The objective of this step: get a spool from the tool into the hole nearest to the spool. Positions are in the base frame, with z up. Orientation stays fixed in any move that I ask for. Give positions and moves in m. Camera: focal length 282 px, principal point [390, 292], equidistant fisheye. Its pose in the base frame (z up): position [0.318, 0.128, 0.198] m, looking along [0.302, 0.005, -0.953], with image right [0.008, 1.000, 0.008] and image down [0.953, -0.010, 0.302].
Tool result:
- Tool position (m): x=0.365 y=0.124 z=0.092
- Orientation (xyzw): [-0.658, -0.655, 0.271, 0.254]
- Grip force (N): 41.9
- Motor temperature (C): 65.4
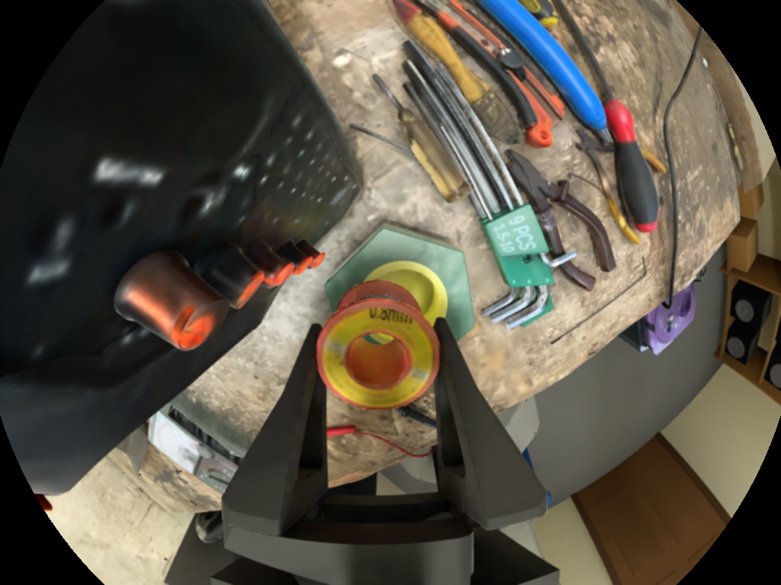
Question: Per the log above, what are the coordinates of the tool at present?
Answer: x=0.365 y=0.124 z=0.092
